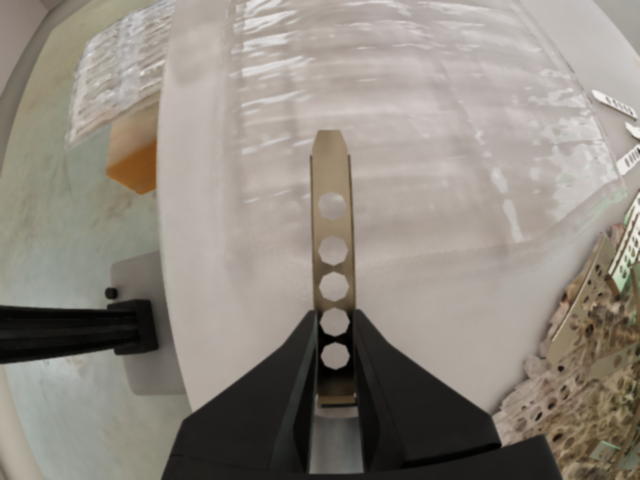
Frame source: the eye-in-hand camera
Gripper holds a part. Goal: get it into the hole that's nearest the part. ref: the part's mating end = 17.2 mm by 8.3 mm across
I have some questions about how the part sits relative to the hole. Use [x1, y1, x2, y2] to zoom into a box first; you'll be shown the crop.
[210, 240, 400, 430]
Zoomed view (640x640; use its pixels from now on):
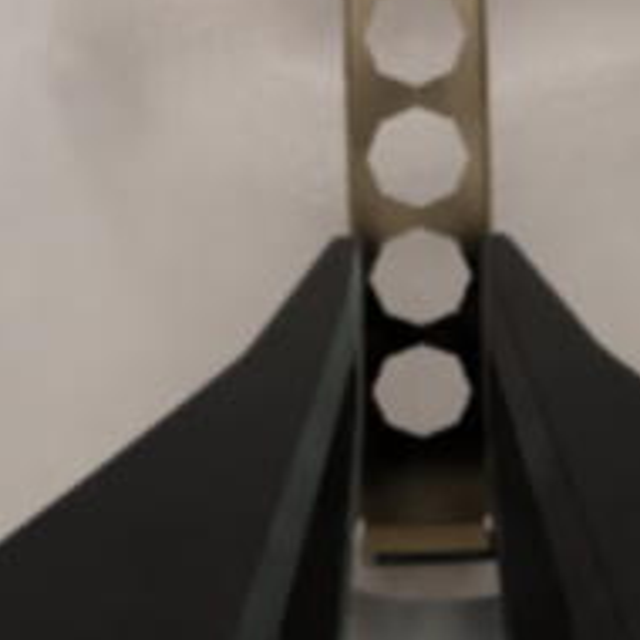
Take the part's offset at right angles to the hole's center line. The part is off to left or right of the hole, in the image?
Left
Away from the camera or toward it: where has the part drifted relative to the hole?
Toward it
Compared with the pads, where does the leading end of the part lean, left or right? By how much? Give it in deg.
Right, 0.1 degrees
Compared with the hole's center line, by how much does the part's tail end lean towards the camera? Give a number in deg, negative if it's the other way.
7.6
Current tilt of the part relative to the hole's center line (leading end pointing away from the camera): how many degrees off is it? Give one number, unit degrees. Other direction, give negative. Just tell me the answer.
7.6
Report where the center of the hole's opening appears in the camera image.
(447, 546)
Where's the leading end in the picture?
(425, 537)
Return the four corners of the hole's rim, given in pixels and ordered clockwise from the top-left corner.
(371, 534), (519, 527), (530, 556), (369, 565)
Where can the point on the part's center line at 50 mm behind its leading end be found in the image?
(418, 153)
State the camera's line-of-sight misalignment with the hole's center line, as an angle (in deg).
68.8 degrees
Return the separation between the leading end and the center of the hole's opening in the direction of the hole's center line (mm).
3.1 mm
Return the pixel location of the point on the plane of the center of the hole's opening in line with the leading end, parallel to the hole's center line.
(425, 558)
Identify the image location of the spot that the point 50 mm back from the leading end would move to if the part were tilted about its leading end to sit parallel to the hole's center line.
(412, 151)
